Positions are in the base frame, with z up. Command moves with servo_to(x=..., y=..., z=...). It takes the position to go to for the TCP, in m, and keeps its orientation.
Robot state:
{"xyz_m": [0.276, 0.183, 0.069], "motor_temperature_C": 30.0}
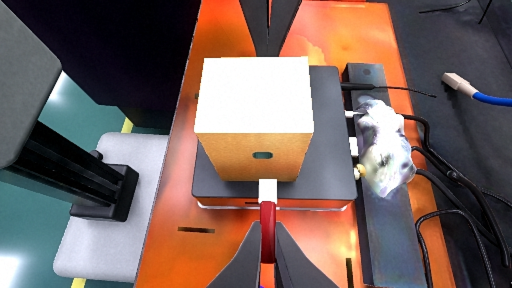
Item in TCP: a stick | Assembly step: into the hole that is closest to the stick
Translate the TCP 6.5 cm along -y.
servo_to(x=0.276, y=0.118, z=0.069)
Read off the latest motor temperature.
30.0 C
